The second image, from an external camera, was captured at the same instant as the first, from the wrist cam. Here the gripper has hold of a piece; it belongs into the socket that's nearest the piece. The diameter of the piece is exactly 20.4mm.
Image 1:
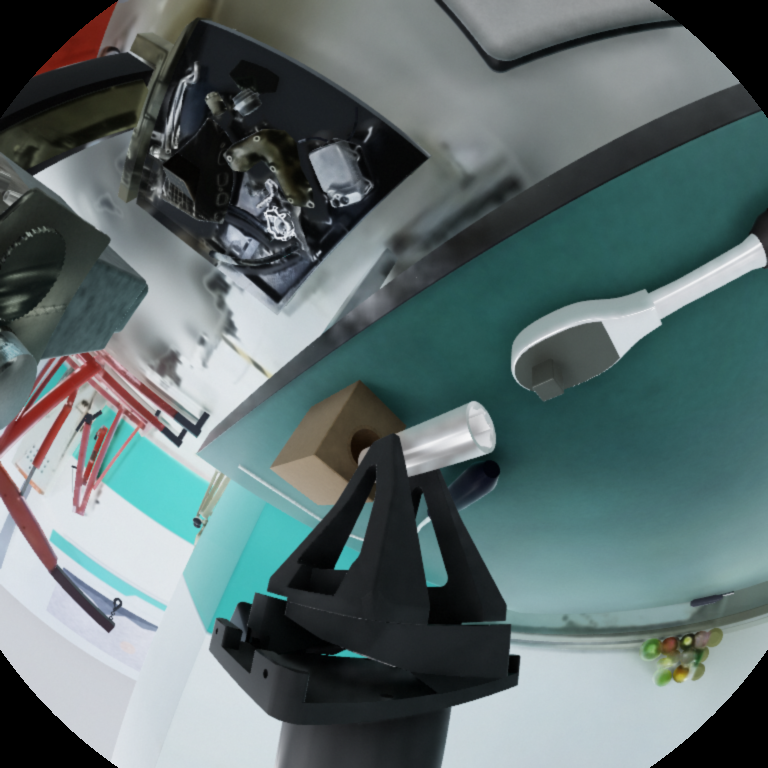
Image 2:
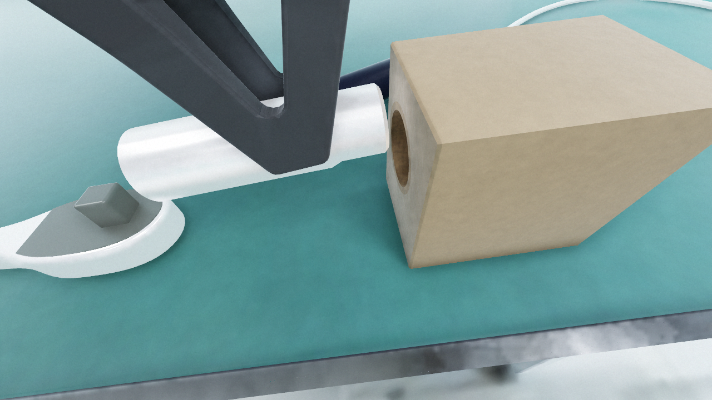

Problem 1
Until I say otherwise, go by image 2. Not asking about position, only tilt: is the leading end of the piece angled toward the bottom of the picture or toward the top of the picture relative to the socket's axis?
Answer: Up
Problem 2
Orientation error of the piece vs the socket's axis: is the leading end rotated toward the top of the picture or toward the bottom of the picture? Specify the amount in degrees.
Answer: Up, 4°
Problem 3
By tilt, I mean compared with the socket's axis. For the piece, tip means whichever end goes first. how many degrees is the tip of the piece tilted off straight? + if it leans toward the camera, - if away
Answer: +2°
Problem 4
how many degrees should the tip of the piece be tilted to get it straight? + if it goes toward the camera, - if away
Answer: -2°
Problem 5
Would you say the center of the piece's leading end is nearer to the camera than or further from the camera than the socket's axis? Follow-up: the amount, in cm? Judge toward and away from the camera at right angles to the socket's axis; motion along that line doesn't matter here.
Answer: Nearer, 0.26 cm
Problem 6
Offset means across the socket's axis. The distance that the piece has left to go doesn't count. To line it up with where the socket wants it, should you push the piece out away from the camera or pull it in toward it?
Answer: Push out
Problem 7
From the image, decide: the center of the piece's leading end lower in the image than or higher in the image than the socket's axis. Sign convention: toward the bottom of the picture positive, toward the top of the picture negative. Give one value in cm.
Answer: -0.89
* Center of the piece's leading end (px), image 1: (371, 465)
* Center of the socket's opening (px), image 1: (367, 449)
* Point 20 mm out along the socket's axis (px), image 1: (394, 441)
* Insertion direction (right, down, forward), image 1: [-0.65, 0.32, 0.68]
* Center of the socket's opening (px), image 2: (398, 149)
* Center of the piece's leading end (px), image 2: (382, 118)
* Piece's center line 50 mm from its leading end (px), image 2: (202, 155)
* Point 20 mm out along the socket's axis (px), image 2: (329, 158)
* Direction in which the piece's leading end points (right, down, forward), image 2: [0.98, -0.19, -0.03]
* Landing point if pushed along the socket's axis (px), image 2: (397, 116)
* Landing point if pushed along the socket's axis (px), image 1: (366, 466)
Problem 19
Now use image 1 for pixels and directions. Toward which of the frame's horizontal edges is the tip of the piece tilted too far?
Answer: Toward the bottom edge
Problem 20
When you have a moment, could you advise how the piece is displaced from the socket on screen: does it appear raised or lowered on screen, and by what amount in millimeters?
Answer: Lowered, 8.4 mm
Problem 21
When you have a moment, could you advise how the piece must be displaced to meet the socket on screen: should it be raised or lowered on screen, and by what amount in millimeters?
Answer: Raised, 8.4 mm
